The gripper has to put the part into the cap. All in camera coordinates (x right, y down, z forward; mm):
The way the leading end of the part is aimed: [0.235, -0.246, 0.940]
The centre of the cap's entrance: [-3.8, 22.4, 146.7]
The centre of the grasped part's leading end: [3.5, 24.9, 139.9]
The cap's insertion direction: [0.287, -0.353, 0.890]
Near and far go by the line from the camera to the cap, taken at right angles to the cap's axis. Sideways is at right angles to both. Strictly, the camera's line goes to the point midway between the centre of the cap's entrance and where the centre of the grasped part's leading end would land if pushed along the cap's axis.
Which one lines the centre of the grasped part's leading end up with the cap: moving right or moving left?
Left
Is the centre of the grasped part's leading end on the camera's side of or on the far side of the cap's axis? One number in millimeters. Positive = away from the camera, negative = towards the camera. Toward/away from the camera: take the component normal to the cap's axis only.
-4
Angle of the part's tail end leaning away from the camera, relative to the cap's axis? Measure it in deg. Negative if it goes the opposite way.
-7
